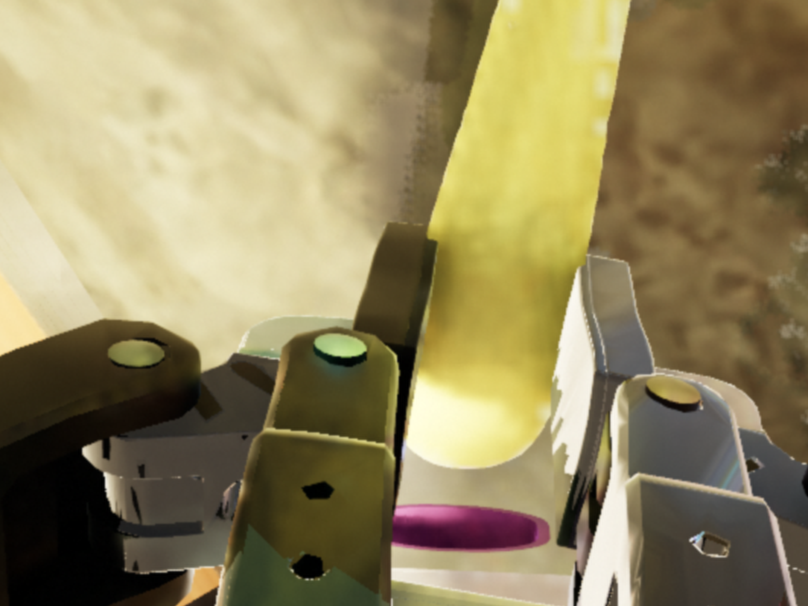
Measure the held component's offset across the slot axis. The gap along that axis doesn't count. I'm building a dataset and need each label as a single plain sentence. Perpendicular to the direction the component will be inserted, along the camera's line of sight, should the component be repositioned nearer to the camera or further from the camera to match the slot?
It should be repositioned further from the camera.
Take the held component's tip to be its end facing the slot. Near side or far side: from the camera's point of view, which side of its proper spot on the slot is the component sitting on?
Near side
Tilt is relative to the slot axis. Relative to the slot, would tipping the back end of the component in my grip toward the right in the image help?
No
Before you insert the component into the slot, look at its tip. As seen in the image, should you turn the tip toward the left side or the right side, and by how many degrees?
The right side, 3 degrees
